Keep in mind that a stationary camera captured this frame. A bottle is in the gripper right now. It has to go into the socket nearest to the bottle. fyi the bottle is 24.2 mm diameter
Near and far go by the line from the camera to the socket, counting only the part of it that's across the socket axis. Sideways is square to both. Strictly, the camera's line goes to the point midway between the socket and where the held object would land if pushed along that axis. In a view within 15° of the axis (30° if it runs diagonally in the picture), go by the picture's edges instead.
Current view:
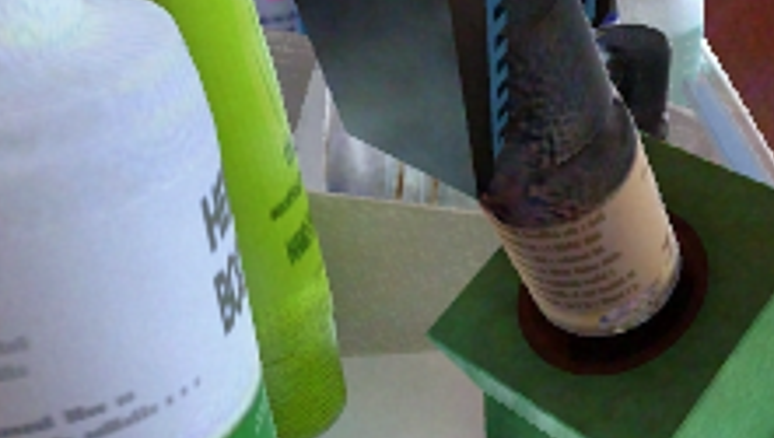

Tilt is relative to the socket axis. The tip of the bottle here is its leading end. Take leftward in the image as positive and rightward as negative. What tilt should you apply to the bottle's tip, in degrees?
-4°
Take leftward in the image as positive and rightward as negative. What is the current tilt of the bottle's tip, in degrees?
4°
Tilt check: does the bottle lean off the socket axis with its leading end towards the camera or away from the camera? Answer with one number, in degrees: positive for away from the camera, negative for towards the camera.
3
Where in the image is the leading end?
(608, 273)
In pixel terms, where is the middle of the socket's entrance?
(611, 284)
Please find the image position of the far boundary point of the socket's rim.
(576, 228)
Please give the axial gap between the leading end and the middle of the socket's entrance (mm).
3.1 mm
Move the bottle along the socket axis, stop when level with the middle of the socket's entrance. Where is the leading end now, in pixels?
(614, 283)
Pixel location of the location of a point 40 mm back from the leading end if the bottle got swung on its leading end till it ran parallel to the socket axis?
(505, 107)
